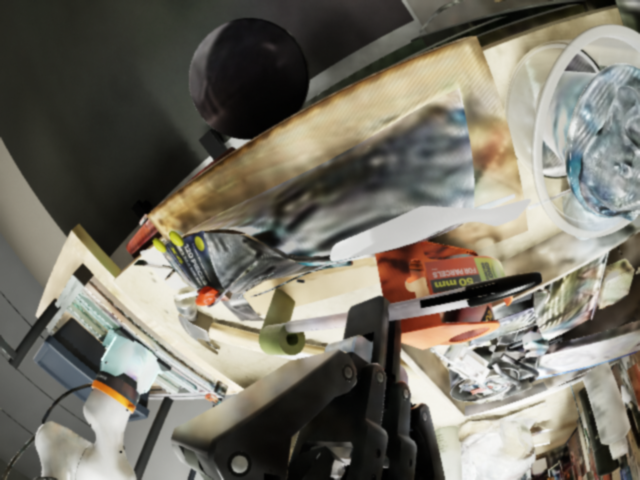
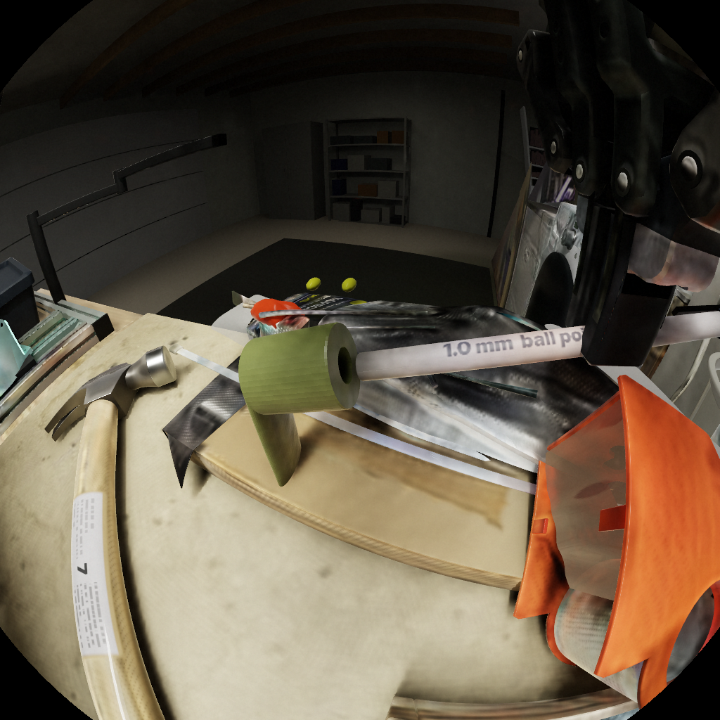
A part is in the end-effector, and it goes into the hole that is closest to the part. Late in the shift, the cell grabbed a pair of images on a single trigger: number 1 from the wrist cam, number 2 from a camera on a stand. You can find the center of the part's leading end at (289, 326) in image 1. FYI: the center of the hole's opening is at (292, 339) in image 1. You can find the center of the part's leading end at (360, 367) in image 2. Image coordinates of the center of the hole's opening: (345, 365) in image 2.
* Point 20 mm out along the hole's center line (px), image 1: (310, 337)
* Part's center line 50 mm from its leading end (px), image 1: (343, 320)
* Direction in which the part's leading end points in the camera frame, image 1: [-0.67, 0.30, 0.68]
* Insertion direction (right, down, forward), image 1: [-0.65, 0.30, 0.69]
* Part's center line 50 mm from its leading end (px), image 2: (538, 346)
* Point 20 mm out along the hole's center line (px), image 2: (422, 355)
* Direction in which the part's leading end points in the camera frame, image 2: [-0.94, 0.11, 0.32]
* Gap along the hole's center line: 1 mm
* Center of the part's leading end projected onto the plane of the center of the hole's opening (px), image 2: (356, 367)
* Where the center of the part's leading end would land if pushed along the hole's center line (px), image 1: (288, 327)
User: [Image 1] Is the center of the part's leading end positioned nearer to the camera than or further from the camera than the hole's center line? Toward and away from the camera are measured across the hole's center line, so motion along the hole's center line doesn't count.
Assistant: Nearer
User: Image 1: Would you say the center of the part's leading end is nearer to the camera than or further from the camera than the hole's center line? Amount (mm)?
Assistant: Nearer, 2 mm
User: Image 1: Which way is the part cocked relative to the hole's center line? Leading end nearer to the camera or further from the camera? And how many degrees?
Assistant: Nearer, 1 degree
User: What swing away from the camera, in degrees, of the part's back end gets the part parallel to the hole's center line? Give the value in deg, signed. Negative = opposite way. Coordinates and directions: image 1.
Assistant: -1
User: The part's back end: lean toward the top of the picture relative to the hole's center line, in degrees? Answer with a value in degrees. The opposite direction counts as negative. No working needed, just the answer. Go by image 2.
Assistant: -1
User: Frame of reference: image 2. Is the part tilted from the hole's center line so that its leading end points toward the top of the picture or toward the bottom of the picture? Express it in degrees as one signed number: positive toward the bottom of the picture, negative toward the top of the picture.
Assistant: -1
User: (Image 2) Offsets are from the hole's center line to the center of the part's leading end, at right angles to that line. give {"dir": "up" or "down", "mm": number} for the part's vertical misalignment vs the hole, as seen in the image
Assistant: {"dir": "down", "mm": 1}
